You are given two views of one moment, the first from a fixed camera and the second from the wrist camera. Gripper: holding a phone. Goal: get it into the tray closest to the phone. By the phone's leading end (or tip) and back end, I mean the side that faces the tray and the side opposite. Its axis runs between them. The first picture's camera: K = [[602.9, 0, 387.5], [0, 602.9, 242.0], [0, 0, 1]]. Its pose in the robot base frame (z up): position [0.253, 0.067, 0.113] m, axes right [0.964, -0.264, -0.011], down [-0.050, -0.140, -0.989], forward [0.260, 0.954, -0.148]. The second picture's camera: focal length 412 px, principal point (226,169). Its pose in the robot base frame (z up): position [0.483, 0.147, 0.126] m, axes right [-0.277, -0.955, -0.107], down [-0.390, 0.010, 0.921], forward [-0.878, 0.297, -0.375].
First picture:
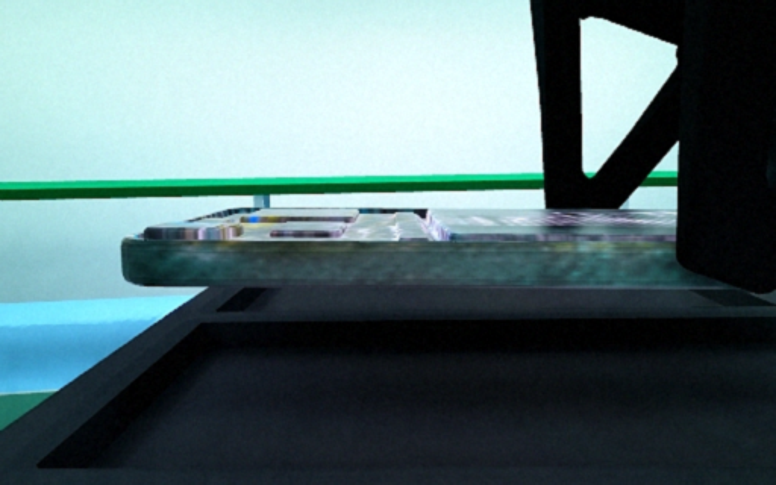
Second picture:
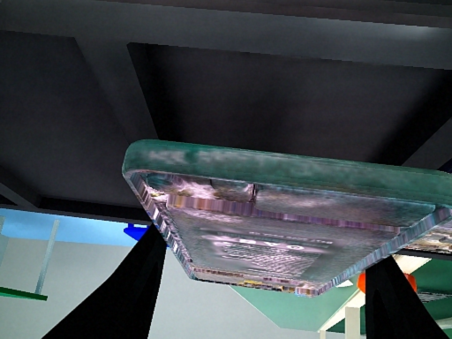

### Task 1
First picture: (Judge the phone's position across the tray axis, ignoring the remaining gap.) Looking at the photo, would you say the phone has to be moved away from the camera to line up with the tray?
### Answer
No

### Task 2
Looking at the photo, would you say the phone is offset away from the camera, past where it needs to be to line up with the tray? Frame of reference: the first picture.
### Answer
Yes

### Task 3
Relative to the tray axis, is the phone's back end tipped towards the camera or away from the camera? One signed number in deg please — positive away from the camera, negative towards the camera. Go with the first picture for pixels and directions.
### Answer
1

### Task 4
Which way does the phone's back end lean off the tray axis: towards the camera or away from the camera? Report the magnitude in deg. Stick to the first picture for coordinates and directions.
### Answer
1 deg away

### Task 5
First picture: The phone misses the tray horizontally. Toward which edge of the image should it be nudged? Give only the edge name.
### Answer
left

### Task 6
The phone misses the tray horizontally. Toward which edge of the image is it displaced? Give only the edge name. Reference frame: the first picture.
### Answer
right

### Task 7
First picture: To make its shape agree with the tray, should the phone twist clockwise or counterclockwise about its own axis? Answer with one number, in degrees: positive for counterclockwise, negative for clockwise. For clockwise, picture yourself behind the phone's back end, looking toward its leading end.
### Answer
-1
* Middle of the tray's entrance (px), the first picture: (537,373)
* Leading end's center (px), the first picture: (566,254)
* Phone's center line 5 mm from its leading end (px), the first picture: (567,231)
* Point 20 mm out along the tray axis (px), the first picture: (539,285)
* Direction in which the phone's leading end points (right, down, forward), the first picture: [0.00, 0.99, 0.13]
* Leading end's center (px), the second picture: (265,242)
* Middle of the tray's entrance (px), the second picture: (269,184)
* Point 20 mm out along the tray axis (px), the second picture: (265,229)
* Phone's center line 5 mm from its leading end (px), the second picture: (264,255)
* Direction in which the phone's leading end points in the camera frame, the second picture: [0.13, -0.91, 0.39]
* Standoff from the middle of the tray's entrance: 26.6 mm
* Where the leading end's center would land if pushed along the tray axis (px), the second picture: (269,179)
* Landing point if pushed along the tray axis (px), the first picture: (562,372)

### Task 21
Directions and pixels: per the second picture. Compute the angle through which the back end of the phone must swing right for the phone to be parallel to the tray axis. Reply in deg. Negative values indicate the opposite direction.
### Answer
1

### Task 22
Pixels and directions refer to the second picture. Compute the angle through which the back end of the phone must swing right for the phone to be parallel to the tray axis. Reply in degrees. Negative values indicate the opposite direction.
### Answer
1
